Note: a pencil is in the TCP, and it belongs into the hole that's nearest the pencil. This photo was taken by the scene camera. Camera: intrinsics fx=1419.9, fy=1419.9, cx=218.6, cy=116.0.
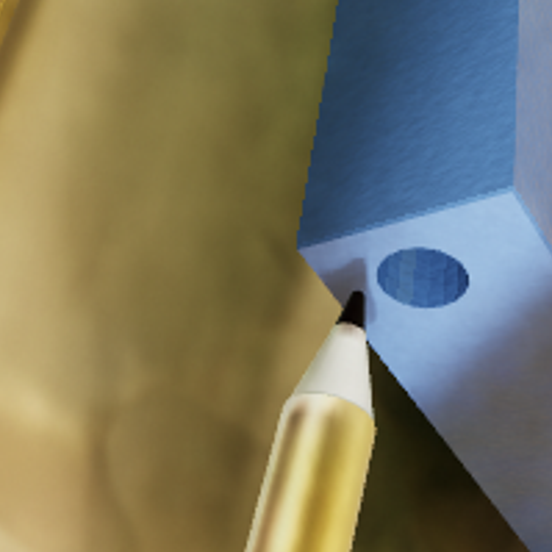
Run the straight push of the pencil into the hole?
No. Swing the pencil's tail end 5° to the right and 5° toward the viewer, pivoting on its leading end. Move the pencil 6 mm to the right and 5 mm away from the viewer. Then guide it straight in.
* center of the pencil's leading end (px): [359, 290]
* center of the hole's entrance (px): [422, 278]
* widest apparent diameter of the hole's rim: 94 px
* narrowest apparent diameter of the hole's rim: 60 px
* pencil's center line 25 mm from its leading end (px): [303, 526]
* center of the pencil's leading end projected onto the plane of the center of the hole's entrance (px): [365, 238]
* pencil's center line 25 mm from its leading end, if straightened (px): [330, 518]
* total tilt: 7°
